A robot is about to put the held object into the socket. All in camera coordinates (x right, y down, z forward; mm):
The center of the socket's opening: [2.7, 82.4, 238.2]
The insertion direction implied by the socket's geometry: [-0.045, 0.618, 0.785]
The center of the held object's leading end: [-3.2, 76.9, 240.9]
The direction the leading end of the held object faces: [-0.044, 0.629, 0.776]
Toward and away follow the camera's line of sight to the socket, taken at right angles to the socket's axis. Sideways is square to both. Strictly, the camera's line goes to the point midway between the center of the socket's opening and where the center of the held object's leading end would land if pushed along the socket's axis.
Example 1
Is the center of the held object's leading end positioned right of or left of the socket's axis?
left

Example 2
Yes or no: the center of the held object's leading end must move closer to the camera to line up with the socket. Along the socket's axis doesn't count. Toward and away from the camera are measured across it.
yes

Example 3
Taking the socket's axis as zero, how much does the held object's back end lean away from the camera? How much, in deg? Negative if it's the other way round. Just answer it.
1
